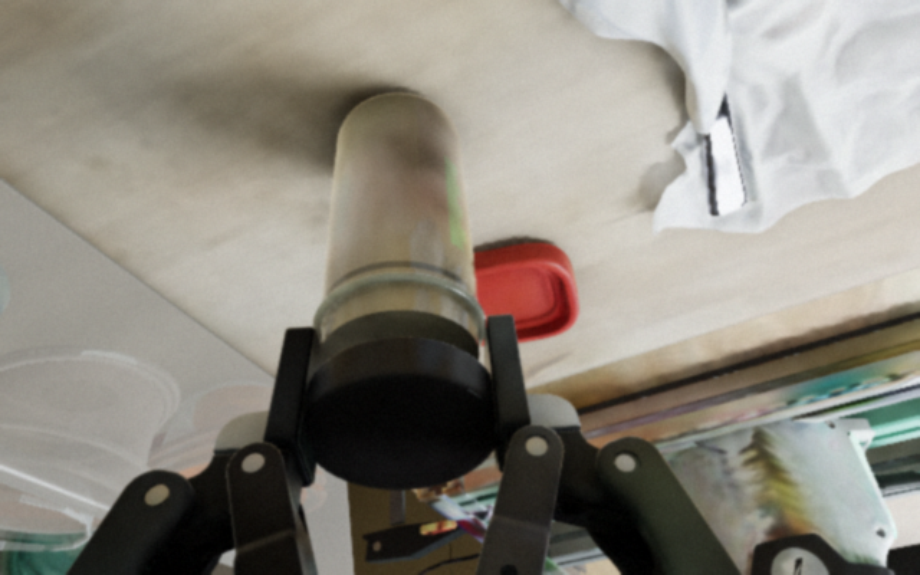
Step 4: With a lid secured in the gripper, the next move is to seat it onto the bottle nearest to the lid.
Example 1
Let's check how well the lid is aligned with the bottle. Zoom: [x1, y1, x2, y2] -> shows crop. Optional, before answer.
[220, 150, 540, 470]
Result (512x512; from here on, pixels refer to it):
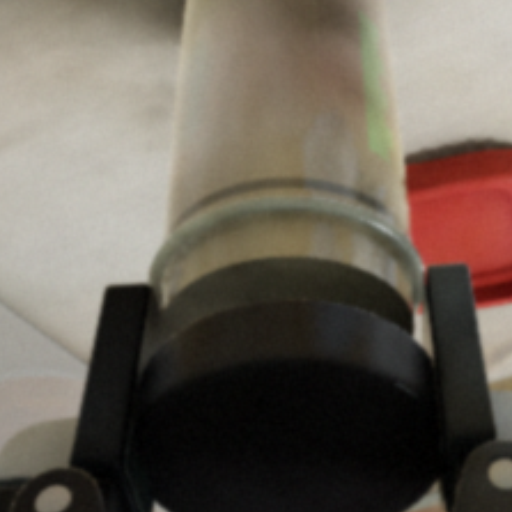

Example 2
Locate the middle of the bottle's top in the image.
[288, 335]

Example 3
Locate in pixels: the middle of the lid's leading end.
[291, 403]

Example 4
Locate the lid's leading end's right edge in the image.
[441, 401]

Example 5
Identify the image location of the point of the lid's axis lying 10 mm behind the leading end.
[291, 454]

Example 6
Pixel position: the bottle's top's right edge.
[415, 333]

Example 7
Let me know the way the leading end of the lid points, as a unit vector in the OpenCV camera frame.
[-0.06, -0.66, 0.75]

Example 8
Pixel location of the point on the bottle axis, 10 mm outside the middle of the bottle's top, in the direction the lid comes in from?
[289, 384]

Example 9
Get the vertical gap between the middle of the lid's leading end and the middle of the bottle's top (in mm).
15

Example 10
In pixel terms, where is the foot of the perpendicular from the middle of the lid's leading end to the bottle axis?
[289, 412]

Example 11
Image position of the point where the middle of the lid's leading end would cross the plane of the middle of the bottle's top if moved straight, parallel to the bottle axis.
[291, 326]

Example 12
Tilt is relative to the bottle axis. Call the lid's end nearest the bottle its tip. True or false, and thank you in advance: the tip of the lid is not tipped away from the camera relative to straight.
False

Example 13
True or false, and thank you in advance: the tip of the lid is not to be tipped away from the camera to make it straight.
True

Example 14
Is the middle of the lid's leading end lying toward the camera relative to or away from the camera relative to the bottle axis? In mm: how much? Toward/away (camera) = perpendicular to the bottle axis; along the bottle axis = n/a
3 mm toward

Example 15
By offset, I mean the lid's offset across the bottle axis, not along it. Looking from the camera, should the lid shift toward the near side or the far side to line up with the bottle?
Far side
